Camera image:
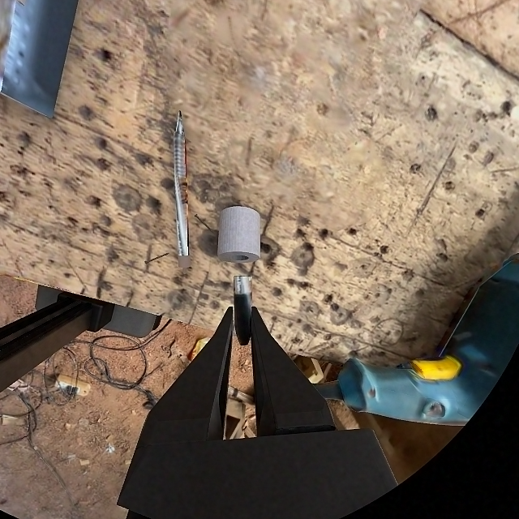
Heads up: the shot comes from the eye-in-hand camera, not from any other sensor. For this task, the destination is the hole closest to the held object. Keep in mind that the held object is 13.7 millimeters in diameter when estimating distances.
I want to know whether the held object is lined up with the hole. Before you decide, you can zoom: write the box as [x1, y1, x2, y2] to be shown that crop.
[190, 250, 310, 370]
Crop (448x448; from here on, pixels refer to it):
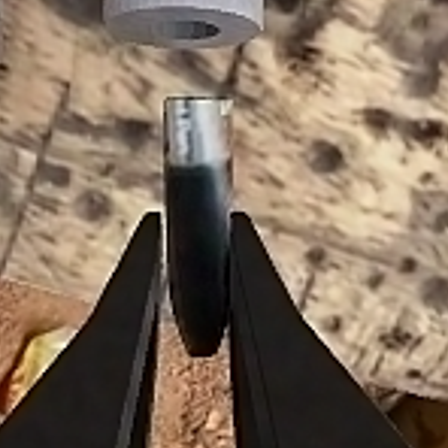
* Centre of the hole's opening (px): (183, 30)
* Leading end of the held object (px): (198, 97)
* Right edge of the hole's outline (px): (220, 31)
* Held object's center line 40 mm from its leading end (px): (198, 307)
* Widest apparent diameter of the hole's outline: 73 px
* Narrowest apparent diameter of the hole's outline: 19 px
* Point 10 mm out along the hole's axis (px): (182, 78)
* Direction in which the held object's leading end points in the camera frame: [0.00, -1.00, 0.07]
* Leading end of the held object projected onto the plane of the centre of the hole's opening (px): (200, 26)
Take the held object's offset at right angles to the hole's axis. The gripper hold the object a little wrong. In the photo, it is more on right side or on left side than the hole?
Right side
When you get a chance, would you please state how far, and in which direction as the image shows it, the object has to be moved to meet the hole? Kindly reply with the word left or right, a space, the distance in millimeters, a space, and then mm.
left 3 mm
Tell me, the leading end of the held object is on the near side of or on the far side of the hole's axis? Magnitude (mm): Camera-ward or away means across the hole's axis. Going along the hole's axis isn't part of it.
Can't tell exactly from this view: probably between 11 mm to the near side and 1 mm to the near side. A closer look or another angle would help.
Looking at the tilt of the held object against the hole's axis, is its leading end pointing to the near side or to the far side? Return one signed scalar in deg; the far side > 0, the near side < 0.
-12
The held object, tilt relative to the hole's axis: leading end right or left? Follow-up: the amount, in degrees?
Left, 1°
